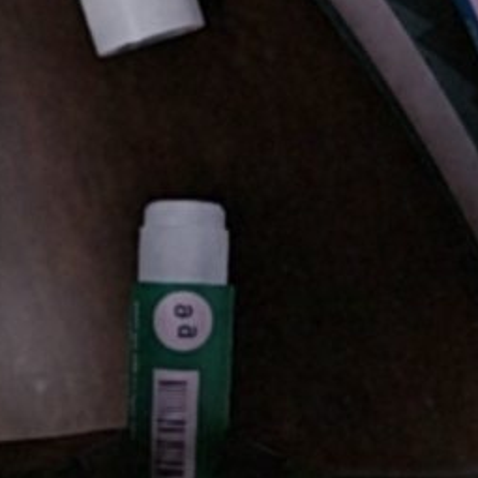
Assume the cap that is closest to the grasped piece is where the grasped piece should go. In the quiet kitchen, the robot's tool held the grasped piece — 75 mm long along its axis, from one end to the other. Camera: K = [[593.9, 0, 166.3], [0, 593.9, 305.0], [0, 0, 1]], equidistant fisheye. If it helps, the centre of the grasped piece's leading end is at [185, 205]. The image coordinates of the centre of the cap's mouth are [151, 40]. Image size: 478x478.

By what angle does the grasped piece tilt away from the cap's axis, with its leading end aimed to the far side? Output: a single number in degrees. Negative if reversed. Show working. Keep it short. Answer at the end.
If it were straight, the grasped piece would be seen about 103° from end-on
It's seen about 82° from end-on
Its rear end leans 103 - 82 = 21° to the near side, so its leading end points to the far side
Answer: 21
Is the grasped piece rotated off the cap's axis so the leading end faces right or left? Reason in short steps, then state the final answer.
Leading end at [185, 205]
50 mm back along its center line: [175, 468]
If it were straight, that would be at [248, 421]
The difference has a component of 76.1 px left
At about 4.85 px/mm, that's 76.1 / 4.85 = 15.7 mm
Its rear end leans asin(15.7 / 50) = 18° that way, so its leading end points right
Answer: right
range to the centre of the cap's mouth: 10.8 cm
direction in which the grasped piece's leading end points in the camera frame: [0.04, -1.00, -0.03]
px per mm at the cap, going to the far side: 0.3
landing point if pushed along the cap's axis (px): [134, 45]
